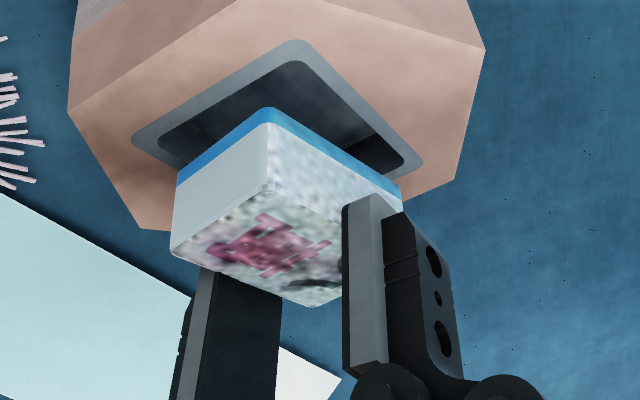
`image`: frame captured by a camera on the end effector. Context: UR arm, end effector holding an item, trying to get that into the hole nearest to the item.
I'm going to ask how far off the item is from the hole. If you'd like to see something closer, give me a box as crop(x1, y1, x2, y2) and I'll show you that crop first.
crop(130, 0, 510, 380)
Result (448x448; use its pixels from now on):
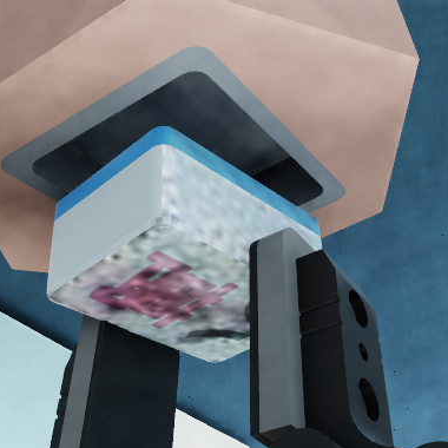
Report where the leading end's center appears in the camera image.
[191, 210]
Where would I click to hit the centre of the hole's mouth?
[188, 180]
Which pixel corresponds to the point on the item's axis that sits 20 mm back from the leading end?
[192, 299]
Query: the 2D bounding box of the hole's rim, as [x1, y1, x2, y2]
[24, 65, 330, 259]
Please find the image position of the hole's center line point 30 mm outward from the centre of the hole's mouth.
[210, 320]
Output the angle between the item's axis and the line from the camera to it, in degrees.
54 deg
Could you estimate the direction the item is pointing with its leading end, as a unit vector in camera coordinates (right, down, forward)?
[-0.04, -0.83, 0.56]
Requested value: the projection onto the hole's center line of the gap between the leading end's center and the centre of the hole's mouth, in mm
4.1 mm
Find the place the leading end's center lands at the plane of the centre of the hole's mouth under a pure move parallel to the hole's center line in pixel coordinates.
[188, 193]
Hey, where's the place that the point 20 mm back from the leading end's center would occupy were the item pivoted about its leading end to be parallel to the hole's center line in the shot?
[205, 301]
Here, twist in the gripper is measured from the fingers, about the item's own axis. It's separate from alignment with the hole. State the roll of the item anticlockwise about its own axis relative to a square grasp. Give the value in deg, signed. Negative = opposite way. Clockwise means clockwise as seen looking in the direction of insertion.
10
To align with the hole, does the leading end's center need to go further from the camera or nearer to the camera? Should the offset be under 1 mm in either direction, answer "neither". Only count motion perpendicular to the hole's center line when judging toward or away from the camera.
nearer
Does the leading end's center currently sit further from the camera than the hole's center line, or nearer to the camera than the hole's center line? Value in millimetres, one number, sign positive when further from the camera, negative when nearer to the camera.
4.6
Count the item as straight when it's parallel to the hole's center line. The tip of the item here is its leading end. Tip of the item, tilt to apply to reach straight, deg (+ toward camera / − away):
4°
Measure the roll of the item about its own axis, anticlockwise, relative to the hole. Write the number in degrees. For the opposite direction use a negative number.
12
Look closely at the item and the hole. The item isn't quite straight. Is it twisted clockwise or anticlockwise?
anticlockwise
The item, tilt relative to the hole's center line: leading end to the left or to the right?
right
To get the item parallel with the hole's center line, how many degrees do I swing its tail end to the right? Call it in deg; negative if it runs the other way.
6
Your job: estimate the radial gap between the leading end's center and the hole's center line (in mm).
4.6 mm
